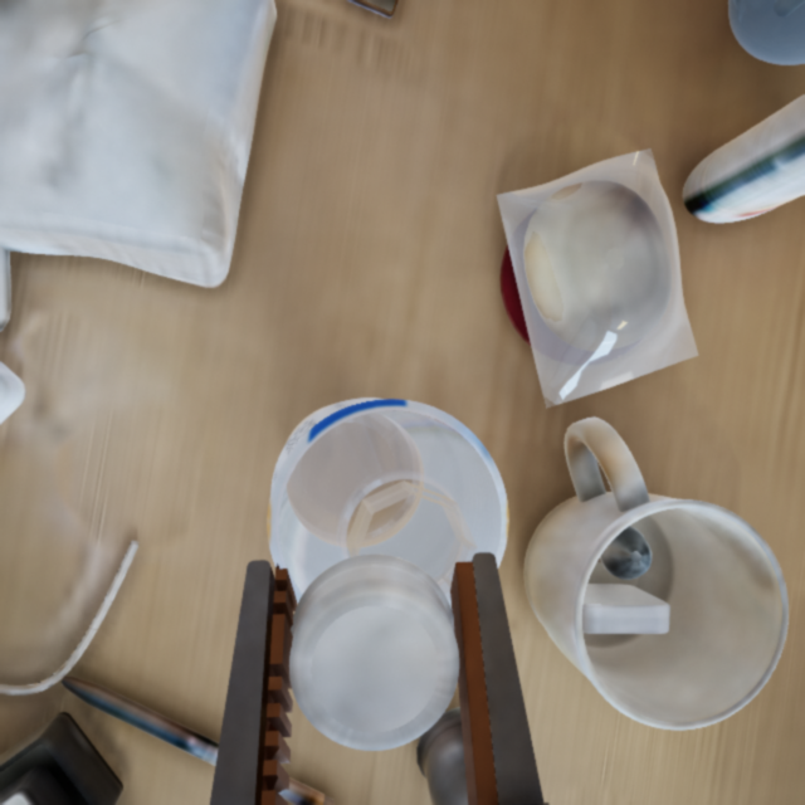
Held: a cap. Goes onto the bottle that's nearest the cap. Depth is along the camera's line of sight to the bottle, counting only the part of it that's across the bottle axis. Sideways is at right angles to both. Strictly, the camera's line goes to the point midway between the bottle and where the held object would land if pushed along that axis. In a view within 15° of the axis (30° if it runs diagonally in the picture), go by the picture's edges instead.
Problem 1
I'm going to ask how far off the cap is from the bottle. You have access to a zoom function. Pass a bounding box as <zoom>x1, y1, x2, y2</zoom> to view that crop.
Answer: <zoom>130, 355, 580, 805</zoom>
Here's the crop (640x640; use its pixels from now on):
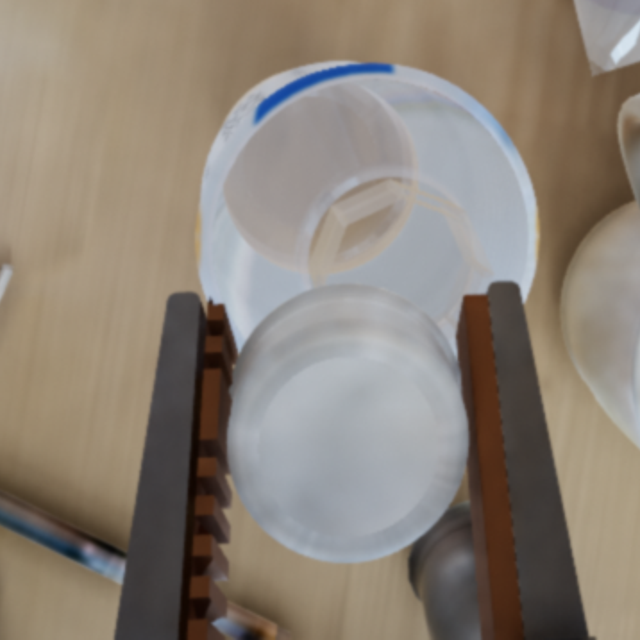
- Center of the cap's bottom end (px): (346, 398)
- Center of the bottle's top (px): (405, 279)
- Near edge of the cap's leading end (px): (293, 295)
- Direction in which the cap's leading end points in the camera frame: [-0.06, 0.00, 1.00]
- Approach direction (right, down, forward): [-0.14, 0.02, 0.99]
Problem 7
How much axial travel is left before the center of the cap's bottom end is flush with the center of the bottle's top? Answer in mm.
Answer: Hard to tell when looking along the axis: roughly 0 to 11 mm. A side view would settle it.
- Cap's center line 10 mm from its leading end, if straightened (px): (354, 424)
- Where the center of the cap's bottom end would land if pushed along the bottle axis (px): (343, 389)
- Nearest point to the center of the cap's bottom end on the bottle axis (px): (409, 286)
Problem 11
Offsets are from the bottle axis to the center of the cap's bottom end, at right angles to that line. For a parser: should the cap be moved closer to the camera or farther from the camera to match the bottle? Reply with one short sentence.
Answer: It should be moved closer to the camera.
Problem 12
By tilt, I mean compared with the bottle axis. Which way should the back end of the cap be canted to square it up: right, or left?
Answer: It should be canted right.
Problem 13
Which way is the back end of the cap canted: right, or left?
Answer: It's canted left.
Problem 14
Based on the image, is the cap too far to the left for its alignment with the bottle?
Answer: Yes
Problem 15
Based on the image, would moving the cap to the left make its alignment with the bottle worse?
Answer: Yes
